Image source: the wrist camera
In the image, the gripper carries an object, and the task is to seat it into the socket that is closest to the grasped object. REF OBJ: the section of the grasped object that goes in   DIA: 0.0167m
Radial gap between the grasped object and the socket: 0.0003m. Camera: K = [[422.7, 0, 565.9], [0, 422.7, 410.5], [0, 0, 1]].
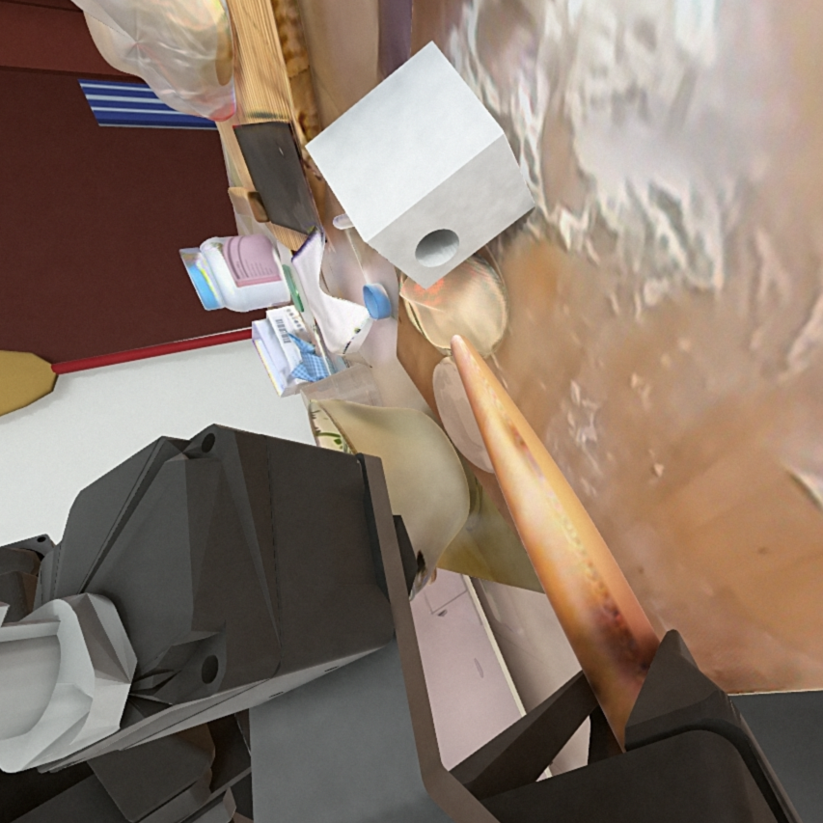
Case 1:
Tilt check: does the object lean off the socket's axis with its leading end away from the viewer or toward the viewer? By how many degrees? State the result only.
Toward, 9.3°
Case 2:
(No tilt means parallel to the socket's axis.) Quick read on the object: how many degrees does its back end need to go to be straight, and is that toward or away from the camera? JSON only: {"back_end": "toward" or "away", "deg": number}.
{"back_end": "toward", "deg": 9.3}
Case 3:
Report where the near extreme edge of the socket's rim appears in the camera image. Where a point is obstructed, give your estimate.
[428, 233]
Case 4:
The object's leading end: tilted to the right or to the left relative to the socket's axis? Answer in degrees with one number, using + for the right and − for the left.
+5.5
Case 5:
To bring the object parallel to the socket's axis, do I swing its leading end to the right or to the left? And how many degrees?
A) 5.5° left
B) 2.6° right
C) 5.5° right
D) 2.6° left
A
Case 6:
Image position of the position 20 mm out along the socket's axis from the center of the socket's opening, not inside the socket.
[464, 289]
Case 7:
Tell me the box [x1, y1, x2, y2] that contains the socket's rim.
[415, 229, 459, 266]
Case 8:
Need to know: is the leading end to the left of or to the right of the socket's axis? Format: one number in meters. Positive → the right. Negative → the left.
-0.0117
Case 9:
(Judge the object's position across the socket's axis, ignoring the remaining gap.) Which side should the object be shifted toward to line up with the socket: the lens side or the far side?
the far side
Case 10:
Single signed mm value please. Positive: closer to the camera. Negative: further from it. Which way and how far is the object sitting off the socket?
1.1
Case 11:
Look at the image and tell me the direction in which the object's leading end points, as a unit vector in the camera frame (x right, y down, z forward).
[-0.47, -0.88, 0.07]
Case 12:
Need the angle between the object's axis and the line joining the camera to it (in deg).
70.5°
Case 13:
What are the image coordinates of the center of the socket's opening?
[437, 248]
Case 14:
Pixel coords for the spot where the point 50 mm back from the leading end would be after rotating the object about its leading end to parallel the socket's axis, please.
[533, 457]
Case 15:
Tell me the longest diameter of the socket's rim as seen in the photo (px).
48 px
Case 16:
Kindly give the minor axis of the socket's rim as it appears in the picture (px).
33 px
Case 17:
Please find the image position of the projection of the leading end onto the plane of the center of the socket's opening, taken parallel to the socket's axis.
[408, 263]
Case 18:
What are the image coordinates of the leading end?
[455, 336]
